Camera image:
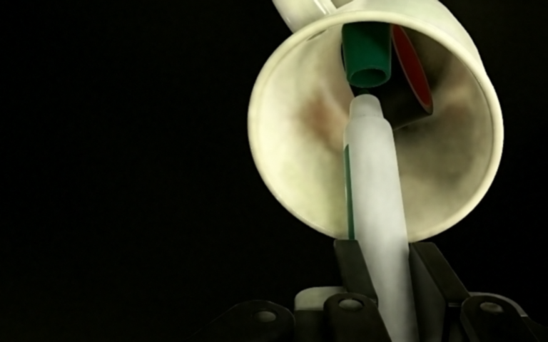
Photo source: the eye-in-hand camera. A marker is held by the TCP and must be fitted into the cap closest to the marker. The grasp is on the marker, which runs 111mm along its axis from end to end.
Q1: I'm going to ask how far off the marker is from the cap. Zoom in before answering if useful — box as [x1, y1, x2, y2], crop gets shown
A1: [290, 20, 460, 190]
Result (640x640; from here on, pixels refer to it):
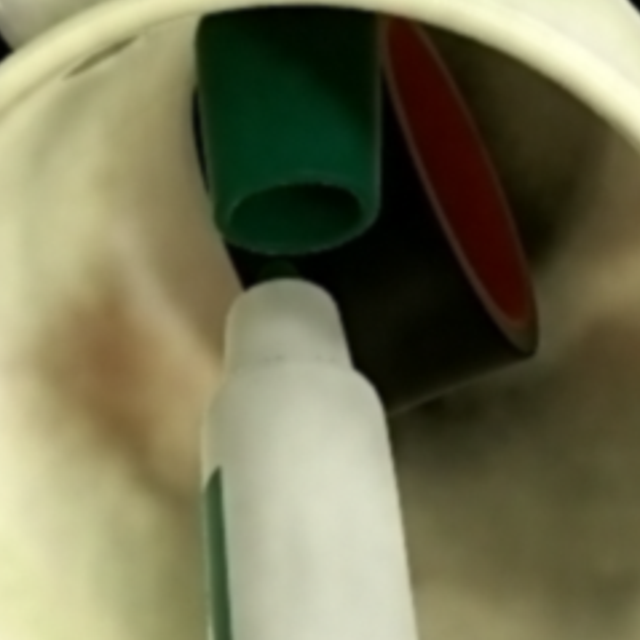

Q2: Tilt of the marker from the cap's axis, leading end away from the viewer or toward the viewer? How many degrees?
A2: away, 19 deg

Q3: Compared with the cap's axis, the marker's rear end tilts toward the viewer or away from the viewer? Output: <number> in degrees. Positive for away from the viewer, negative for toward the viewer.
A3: -19

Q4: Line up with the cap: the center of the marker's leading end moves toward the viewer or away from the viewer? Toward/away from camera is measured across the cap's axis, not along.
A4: toward

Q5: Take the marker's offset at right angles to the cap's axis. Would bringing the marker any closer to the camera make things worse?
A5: No

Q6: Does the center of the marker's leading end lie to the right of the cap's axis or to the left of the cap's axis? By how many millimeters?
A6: left, 2.0 mm

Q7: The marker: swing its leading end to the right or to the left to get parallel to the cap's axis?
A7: right

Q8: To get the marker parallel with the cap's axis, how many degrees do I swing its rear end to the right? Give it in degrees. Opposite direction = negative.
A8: -3
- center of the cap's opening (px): [295, 217]
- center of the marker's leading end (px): [277, 269]
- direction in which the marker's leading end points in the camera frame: [0.04, -0.76, 0.64]
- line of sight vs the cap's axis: 61 deg
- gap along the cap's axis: 3.8 mm
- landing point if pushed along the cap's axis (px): [276, 236]
